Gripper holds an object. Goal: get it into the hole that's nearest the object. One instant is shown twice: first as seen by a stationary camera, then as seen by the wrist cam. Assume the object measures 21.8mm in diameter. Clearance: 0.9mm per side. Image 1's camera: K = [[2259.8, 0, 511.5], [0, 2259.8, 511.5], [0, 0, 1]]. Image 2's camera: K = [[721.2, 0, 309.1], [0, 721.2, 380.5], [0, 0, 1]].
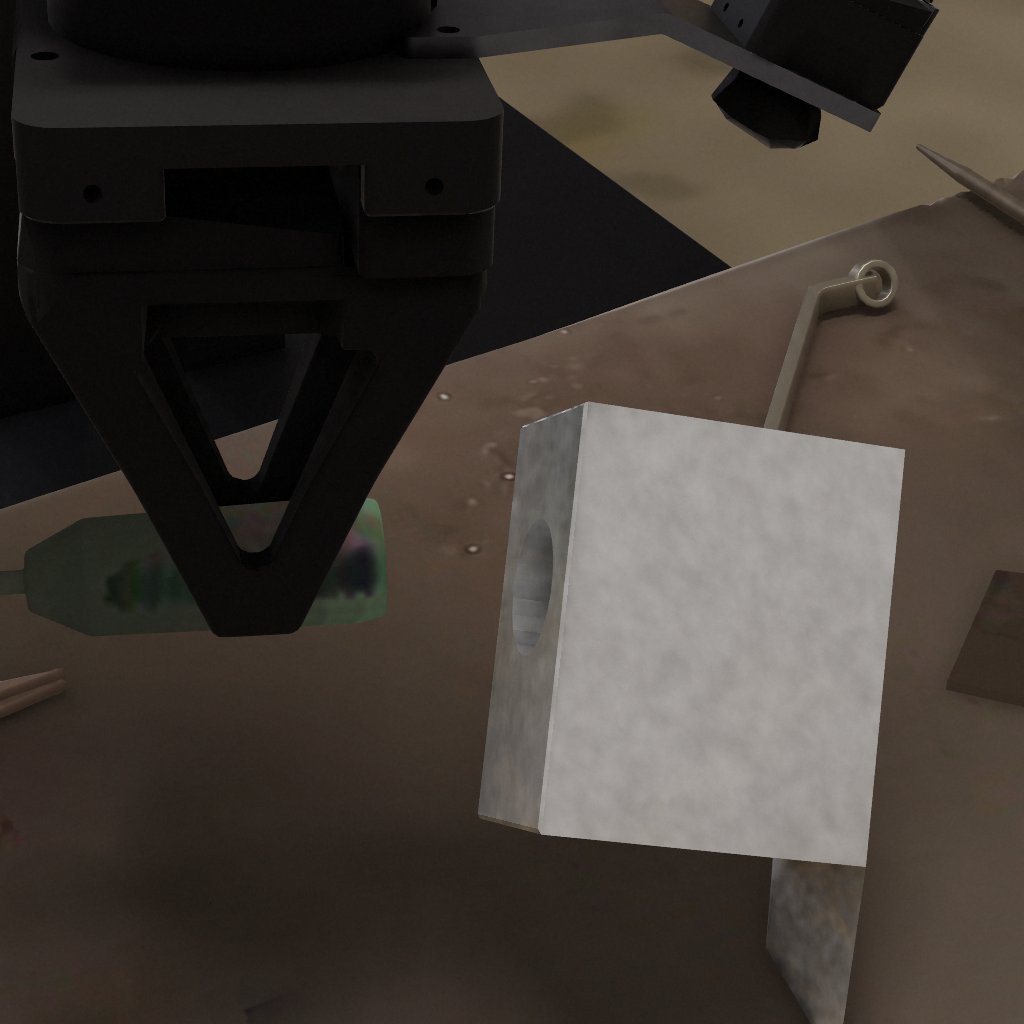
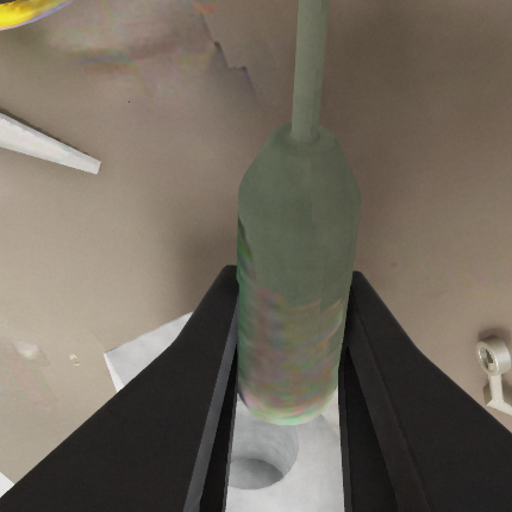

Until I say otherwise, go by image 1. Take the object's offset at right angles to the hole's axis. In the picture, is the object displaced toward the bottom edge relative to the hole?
No
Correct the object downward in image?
Yes
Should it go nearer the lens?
Yes
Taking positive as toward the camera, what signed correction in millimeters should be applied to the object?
+7.5 mm
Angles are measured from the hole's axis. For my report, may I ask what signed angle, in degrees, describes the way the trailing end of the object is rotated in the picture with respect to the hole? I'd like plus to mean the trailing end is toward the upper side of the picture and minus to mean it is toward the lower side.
-11°
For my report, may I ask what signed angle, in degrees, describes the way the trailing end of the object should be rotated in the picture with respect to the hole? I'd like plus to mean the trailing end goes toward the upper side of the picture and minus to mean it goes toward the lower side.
+11°
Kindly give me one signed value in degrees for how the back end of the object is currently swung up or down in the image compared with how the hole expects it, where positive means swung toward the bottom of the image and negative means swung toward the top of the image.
+11°
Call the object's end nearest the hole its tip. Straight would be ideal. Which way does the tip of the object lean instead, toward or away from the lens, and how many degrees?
Toward the lens, 6°
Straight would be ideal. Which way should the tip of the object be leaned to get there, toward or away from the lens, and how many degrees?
Away from the lens, 6°
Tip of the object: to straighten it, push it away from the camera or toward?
Away
